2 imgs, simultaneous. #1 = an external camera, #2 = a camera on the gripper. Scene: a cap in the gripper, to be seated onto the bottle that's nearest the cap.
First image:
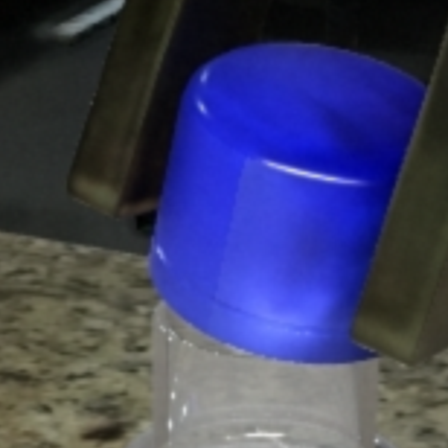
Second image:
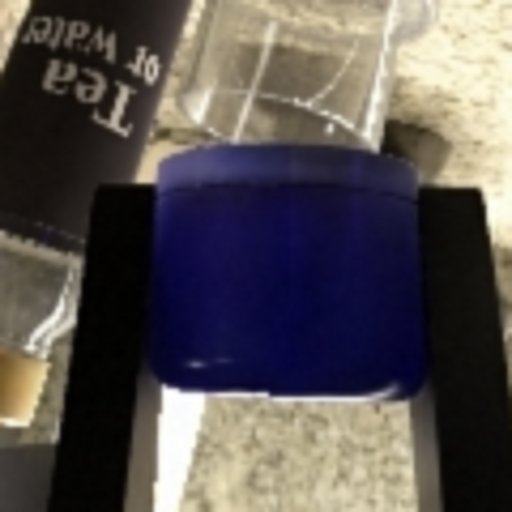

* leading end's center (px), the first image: [286, 284]
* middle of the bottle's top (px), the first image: [266, 316]
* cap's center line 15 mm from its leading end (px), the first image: [312, 166]
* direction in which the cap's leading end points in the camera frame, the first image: [-0.15, 0.87, 0.48]
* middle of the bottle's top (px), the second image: [274, 128]
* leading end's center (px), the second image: [287, 171]
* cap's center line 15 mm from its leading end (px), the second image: [286, 310]
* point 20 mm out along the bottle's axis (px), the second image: [231, 301]
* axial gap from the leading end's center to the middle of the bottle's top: 4.6 mm
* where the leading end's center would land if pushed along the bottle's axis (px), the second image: [296, 134]
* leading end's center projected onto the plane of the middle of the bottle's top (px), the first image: [285, 322]
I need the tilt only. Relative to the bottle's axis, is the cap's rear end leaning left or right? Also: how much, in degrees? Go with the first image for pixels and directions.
9 degrees right
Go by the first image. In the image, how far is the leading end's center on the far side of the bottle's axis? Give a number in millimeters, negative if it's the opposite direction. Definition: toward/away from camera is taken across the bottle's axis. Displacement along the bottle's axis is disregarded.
-1.5
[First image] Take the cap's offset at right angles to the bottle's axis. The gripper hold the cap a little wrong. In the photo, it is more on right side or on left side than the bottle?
Right side
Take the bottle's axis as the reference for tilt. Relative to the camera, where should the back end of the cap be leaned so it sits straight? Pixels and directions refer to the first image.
Away from the camera
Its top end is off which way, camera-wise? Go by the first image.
Toward the camera.
